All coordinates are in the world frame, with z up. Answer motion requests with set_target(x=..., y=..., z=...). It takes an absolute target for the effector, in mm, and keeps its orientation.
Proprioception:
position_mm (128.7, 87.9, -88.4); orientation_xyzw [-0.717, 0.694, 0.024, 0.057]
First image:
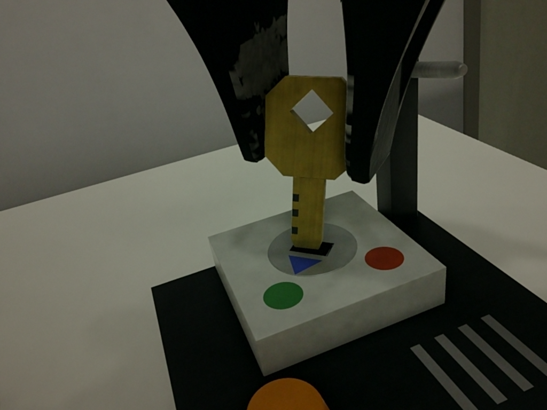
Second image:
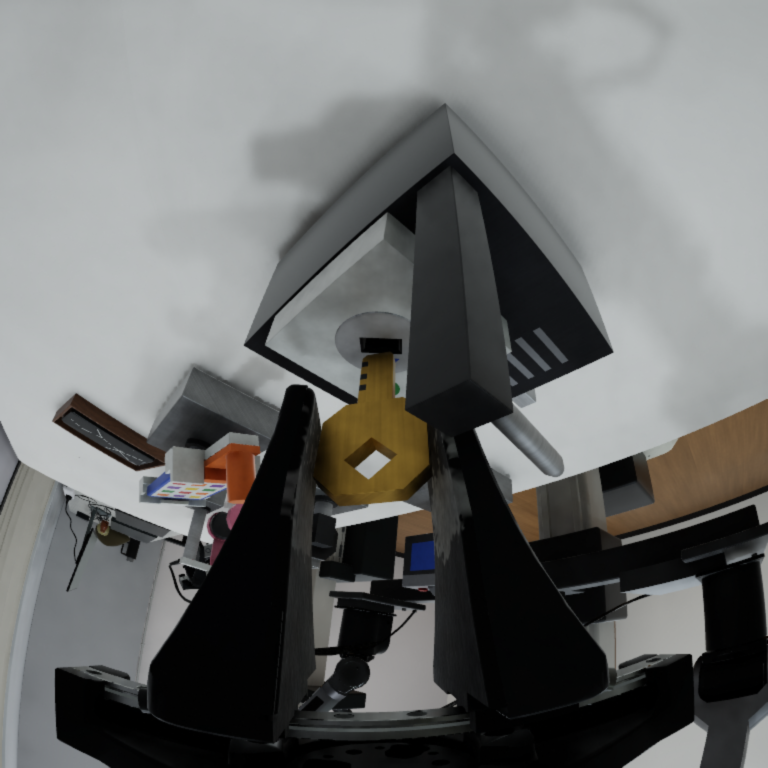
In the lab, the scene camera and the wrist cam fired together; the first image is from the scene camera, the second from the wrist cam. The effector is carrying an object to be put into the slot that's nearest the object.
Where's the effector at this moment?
(128.7, 87.9, -88.4)
